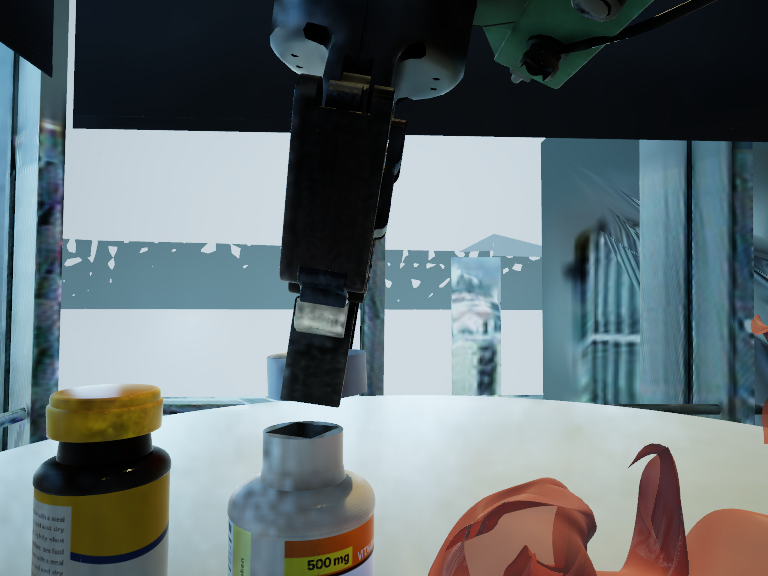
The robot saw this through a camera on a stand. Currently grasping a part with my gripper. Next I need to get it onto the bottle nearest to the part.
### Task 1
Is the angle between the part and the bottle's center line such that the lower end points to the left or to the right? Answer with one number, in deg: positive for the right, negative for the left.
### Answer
3
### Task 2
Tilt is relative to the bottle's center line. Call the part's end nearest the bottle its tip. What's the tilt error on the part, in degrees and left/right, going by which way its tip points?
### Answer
3° right
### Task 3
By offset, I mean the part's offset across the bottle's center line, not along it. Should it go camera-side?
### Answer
Yes.
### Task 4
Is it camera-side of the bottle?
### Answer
No.
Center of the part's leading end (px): (318, 392)
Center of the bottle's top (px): (303, 429)
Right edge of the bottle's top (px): (343, 428)
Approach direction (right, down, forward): [0.00, 1.00, -0.04]
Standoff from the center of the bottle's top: 14 mm
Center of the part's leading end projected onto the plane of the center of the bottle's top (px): (317, 426)
